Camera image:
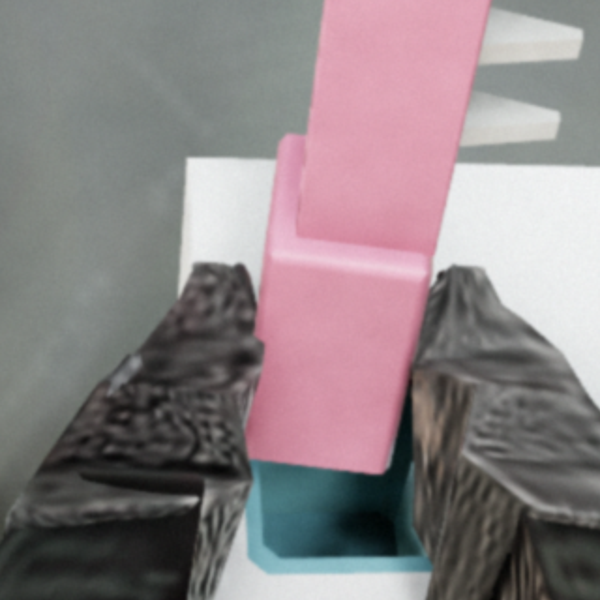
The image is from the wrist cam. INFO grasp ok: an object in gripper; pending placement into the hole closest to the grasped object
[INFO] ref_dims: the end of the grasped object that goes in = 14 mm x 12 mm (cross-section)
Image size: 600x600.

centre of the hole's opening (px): (352, 462)
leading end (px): (319, 407)
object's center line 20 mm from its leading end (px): (348, 235)
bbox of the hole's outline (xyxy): [253, 375, 457, 558]
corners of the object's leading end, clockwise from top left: (256, 336), (394, 353), (387, 483), (239, 465)
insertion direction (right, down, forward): [-0.12, 0.62, 0.77]
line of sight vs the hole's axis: 33°
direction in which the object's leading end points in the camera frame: [-0.12, 0.70, 0.71]
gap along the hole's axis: 0.003 m
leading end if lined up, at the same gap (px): (357, 442)
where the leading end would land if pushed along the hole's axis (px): (315, 427)
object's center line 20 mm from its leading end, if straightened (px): (349, 254)
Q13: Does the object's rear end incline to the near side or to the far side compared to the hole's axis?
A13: far side
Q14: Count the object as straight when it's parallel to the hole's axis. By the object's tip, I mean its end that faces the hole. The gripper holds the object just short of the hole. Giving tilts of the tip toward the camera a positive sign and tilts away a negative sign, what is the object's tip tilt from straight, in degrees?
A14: +5°
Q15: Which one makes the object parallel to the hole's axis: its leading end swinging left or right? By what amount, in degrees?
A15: 1° left
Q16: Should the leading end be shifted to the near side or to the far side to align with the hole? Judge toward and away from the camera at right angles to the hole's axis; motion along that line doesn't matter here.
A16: near side
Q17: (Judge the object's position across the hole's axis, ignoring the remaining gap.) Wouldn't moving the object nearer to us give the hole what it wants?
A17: Yes
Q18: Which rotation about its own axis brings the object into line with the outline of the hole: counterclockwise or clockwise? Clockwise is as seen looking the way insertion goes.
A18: counterclockwise
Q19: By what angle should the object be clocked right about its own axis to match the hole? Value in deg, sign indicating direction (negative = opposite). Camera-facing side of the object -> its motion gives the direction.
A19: +9
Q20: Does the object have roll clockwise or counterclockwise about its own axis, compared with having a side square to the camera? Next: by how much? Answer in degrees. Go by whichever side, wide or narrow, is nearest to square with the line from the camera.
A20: 3° counterclockwise
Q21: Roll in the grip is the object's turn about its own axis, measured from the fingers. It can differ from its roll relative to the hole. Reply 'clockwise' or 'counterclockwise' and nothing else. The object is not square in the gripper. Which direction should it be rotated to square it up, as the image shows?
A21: counterclockwise
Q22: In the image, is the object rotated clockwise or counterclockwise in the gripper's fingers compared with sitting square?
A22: clockwise
